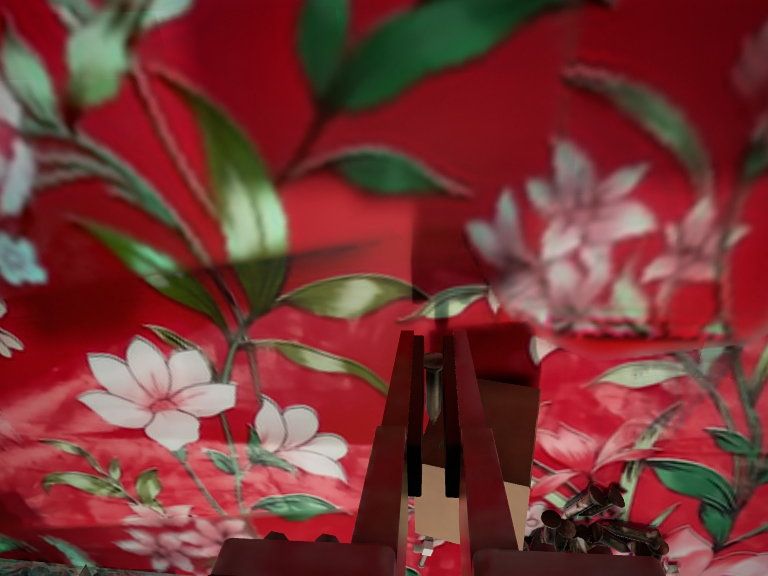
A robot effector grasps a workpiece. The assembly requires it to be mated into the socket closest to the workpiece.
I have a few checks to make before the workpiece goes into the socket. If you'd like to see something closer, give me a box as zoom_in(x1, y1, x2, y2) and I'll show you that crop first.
zoom_in(370, 310, 530, 470)
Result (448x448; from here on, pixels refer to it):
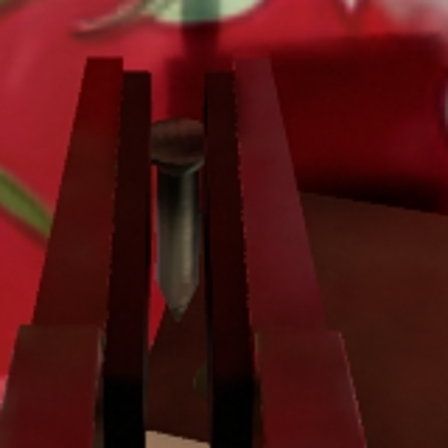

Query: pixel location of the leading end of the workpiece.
(177, 320)

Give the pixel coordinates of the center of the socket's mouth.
(229, 382)

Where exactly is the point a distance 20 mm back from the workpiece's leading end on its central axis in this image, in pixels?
(177, 173)

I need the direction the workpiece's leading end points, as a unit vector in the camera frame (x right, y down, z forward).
[0.04, 0.88, 0.47]

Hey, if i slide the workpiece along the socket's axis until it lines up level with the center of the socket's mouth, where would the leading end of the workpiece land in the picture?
(177, 339)

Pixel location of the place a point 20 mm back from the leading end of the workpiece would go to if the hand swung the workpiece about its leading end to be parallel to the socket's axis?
(177, 175)

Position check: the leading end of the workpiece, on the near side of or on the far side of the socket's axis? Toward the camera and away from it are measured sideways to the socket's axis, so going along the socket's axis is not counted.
far side

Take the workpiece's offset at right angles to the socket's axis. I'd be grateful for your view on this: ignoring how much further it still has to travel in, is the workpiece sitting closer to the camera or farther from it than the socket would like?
farther

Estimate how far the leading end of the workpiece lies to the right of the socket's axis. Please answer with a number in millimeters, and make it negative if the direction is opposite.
-6

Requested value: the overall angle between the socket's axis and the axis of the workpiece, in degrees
1°
